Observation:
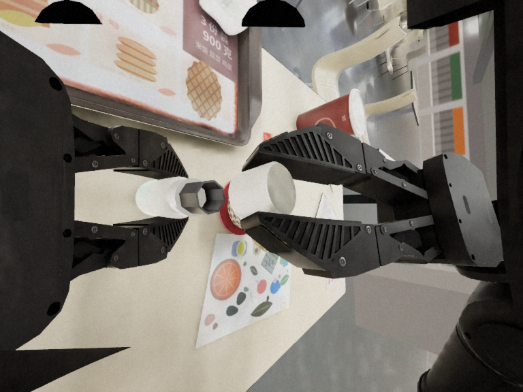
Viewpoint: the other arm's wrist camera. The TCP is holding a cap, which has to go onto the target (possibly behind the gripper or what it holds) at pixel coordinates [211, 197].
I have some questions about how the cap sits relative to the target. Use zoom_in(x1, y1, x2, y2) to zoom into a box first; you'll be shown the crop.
zoom_in(170, 140, 290, 260)
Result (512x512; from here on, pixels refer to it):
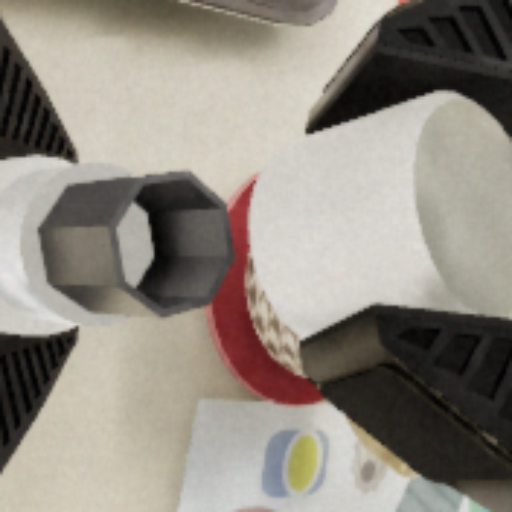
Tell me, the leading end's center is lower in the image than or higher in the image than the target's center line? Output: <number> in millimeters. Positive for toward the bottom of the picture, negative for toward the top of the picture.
0
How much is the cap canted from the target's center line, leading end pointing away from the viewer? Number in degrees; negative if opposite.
-3.3
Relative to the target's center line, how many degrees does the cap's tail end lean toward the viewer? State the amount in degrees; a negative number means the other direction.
-3.3
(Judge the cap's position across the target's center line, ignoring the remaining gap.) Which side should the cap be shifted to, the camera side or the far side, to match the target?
The camera side, 2 mm.
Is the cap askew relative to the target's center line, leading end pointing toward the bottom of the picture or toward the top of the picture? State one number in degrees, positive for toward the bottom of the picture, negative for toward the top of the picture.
9.0
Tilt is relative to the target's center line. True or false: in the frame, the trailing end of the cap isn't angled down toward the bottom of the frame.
True
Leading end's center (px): [329, 242]
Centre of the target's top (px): [176, 242]
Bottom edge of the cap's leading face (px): [344, 349]
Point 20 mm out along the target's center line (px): [253, 241]
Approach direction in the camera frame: [-0.75, 0.02, 0.66]
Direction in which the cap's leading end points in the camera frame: [-0.77, 0.17, 0.61]
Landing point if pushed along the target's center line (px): [188, 244]
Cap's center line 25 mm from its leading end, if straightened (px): [472, 239]
